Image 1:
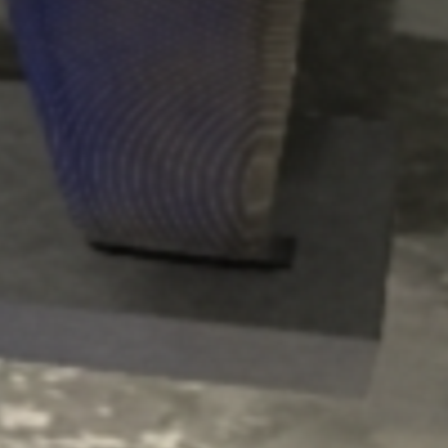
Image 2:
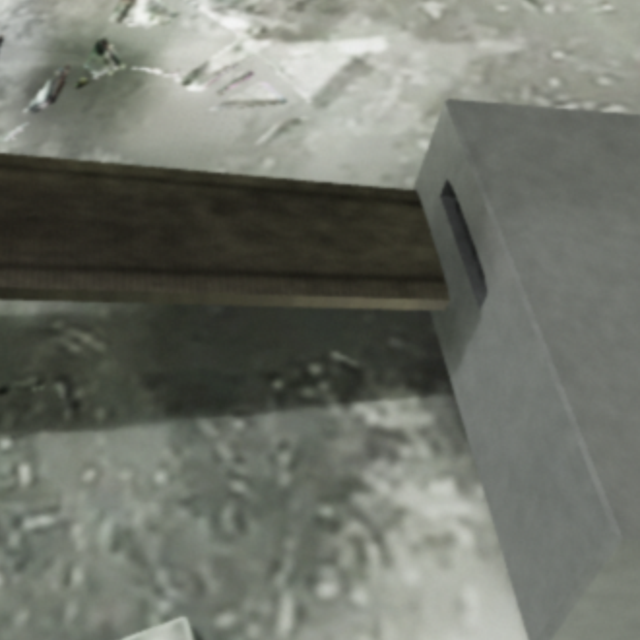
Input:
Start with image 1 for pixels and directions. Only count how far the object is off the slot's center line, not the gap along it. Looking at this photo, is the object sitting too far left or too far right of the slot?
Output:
It's sitting too far left.

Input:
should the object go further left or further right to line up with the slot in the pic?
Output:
further right

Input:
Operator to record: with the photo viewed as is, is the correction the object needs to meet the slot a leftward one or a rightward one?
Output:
Rightward

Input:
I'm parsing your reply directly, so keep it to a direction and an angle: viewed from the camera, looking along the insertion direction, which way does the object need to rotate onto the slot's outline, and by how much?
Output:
counterclockwise 2.8°
